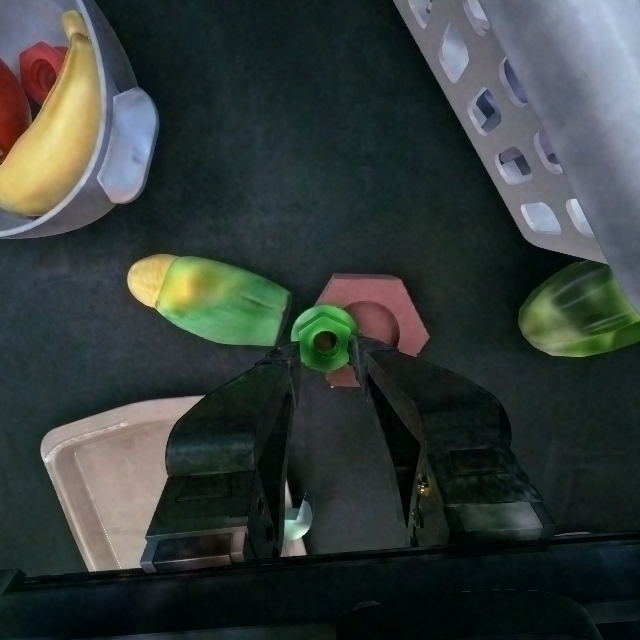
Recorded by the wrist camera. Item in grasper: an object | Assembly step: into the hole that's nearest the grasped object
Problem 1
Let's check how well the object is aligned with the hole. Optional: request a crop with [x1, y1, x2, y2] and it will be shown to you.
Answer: [230, 190, 470, 430]
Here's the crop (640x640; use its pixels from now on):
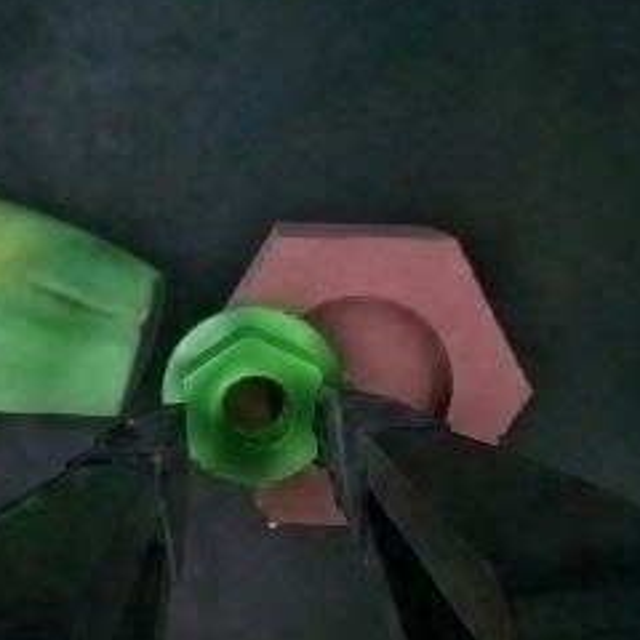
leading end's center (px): [252, 395]
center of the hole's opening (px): [358, 387]
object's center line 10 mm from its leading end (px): [254, 408]
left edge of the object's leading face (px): [163, 406]
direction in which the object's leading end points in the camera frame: [-0.01, -0.17, 0.98]
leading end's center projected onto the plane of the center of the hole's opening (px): [253, 393]
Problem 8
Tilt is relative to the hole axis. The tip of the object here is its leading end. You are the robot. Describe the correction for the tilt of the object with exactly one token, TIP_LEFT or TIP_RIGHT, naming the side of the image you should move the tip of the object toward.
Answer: TIP_RIGHT
